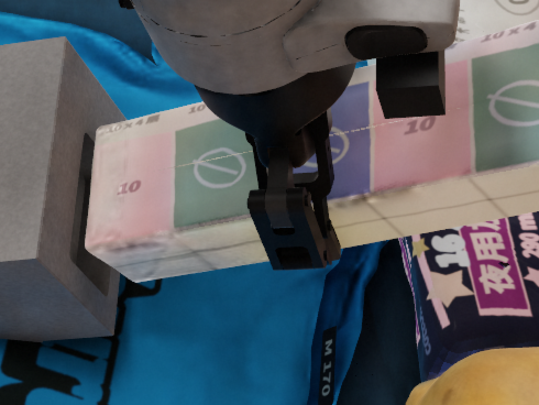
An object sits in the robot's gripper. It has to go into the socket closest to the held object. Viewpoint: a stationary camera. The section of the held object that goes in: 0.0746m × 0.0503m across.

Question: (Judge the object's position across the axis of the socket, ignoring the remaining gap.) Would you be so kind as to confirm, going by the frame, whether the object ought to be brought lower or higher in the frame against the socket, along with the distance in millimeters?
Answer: Lower, 4.0 mm

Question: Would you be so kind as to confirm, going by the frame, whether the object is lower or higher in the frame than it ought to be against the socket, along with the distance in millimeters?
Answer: Higher, 4.0 mm

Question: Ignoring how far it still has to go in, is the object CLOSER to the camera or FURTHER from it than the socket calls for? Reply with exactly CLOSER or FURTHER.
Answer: FURTHER

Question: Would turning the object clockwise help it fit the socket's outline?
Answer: Yes.

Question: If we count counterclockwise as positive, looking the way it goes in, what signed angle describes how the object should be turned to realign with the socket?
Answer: -2°

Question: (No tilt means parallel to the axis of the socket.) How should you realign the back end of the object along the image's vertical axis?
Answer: Tilt it down

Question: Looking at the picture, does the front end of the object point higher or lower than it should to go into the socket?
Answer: lower

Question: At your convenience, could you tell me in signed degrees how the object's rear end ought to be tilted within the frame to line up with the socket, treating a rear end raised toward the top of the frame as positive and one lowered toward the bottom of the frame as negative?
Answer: -5°

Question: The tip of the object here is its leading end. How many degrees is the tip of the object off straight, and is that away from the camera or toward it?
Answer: 12°, away from the camera

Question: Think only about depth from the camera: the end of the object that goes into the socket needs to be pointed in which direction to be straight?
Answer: Toward the camera

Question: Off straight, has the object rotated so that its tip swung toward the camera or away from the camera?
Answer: Away from the camera
